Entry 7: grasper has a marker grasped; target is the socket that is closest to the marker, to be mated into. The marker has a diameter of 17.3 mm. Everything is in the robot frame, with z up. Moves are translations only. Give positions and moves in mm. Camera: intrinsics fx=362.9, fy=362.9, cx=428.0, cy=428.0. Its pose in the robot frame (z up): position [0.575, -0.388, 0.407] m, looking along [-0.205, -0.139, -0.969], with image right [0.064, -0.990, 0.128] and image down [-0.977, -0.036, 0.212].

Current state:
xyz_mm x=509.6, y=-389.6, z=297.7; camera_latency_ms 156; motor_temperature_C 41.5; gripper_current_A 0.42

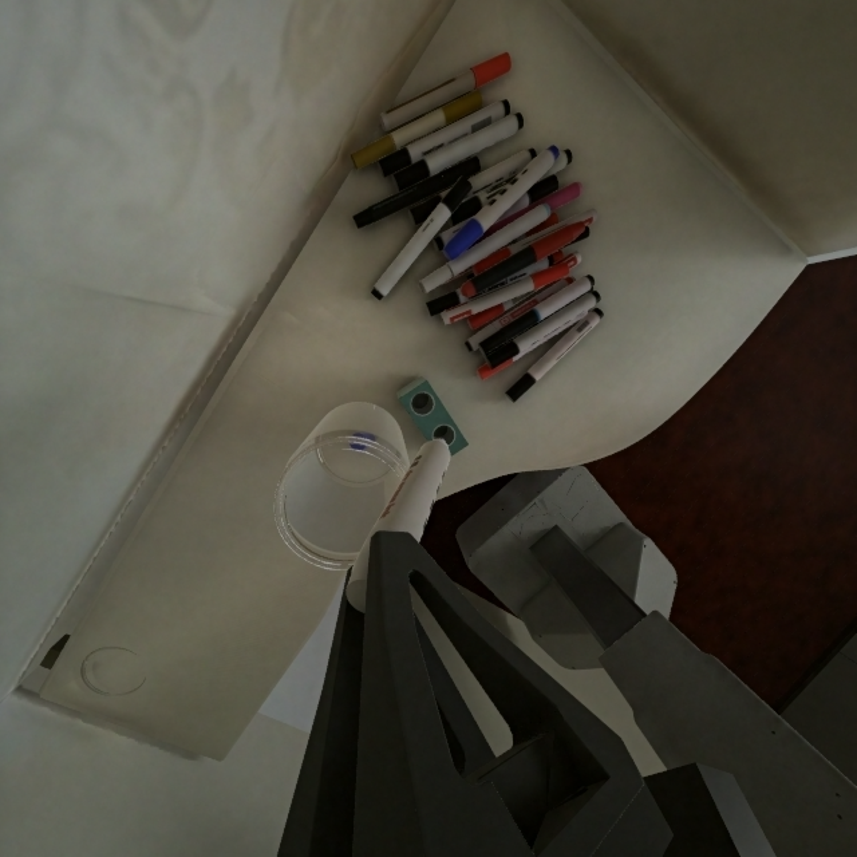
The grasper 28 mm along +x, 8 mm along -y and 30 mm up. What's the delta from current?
x=28.0, y=-8.0, z=30.0
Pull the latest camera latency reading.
156 ms
